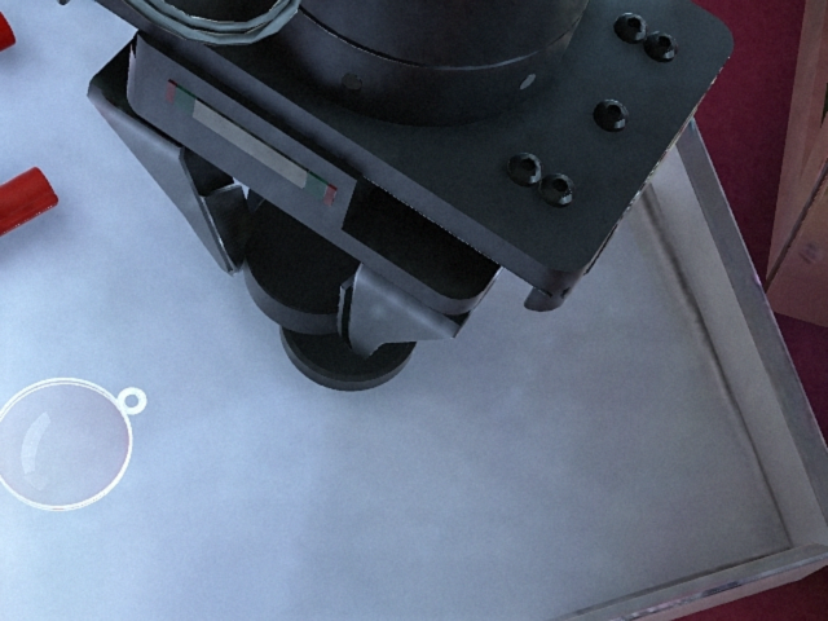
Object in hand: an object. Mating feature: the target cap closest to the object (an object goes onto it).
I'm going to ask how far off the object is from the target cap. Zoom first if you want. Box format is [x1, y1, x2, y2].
[30, 80, 410, 460]
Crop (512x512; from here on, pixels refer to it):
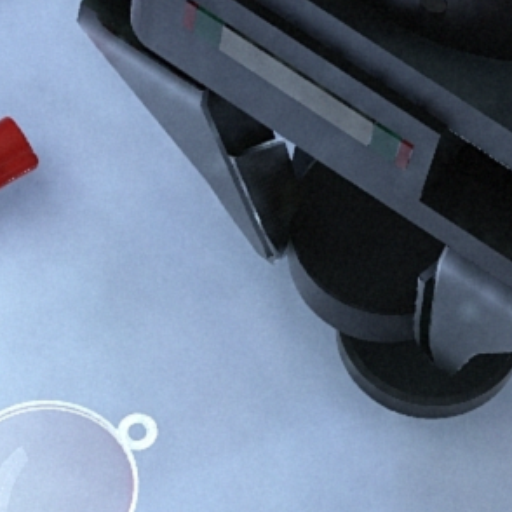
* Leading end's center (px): (384, 252)
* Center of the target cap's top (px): (433, 314)
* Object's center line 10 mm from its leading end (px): (388, 228)
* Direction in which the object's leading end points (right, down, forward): [-0.12, 0.36, 0.92]
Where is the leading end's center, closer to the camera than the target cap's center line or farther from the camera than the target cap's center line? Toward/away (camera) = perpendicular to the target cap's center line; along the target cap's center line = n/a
Farther
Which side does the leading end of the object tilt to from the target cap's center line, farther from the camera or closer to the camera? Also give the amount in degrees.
0°
